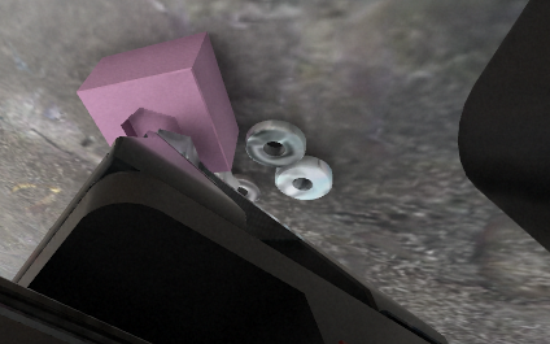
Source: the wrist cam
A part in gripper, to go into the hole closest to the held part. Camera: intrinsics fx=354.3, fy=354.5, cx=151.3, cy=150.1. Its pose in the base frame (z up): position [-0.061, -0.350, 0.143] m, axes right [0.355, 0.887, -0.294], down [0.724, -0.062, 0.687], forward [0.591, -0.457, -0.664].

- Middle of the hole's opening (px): (153, 134)
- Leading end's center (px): (171, 151)
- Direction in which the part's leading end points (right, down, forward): [0.25, -0.64, 0.73]
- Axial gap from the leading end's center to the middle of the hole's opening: 2.7 mm
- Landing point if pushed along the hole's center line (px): (173, 146)
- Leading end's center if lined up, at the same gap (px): (151, 139)
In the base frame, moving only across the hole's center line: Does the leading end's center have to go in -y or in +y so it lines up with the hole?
-y
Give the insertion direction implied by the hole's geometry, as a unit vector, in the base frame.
[0.00, 0.00, -1.00]
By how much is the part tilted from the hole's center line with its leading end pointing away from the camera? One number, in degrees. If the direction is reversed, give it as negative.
+5
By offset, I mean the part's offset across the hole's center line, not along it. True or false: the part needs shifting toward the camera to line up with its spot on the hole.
True
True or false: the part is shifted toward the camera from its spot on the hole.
False
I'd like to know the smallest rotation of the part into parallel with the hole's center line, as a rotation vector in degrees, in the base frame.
[4, 3, 0]
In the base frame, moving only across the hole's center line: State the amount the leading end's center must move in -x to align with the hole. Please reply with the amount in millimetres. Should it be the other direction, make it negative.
+6.3
